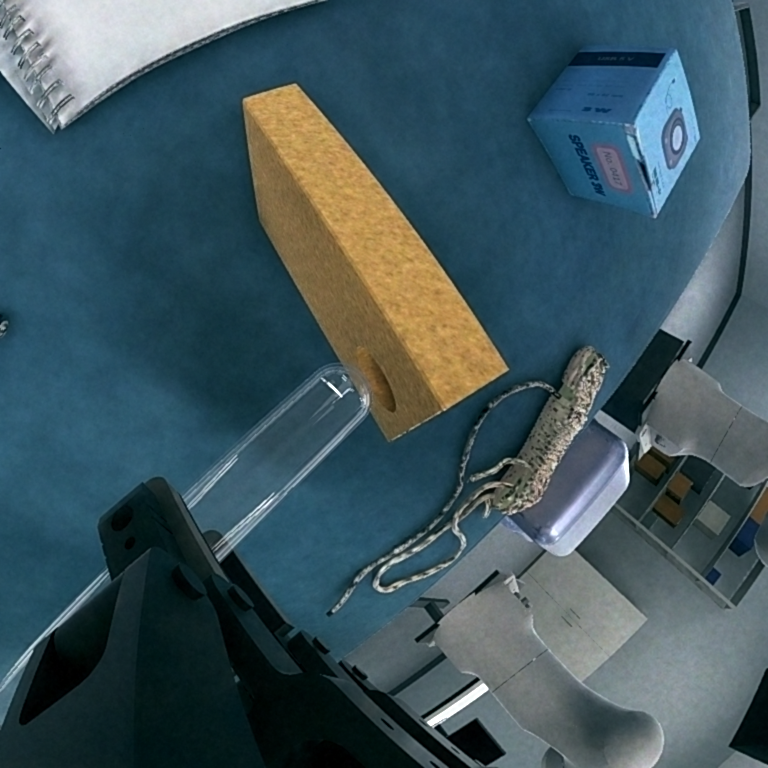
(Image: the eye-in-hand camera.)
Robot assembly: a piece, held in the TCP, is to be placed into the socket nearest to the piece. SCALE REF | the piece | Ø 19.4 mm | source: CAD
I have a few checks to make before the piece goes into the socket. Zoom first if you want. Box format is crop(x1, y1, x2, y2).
crop(90, 290, 400, 600)
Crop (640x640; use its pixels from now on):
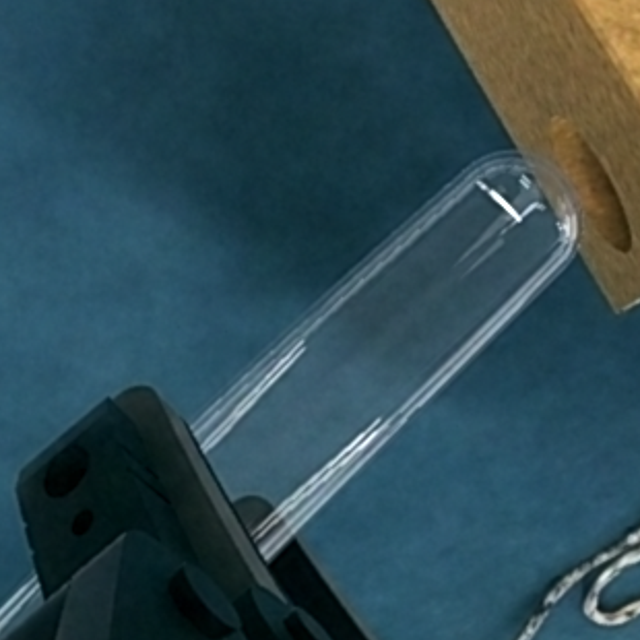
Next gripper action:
Swing the piece's tail end 13° toward the top of the picture and 14° to the far side, pivoting on its leading end. Shift the piece 0.3 cm toward the bottom of the picture and 0.5 cm to the near side. Then push it straight in.
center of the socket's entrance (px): [589, 185]
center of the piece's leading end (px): [559, 177]
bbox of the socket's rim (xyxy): [549, 116, 631, 252]
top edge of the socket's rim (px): [552, 117]
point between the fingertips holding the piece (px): [176, 534]
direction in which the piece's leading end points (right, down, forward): [0.63, -0.62, 0.47]
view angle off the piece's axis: 64°
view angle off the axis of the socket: 75°
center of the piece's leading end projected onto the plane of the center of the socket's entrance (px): [571, 171]
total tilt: 19°
